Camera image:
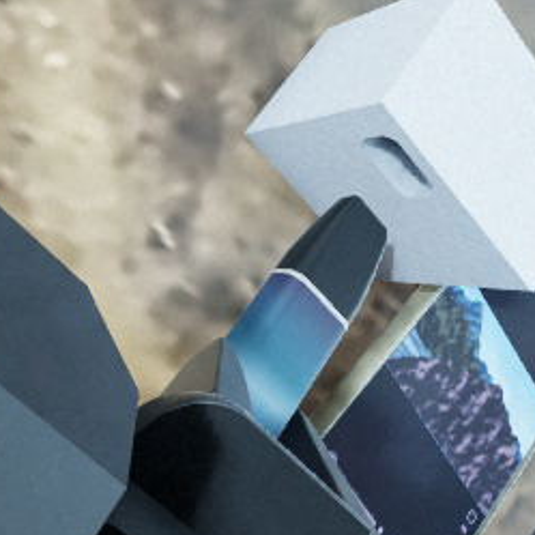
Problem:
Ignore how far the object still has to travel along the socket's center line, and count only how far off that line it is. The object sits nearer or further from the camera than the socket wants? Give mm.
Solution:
Further, 2.4 mm.
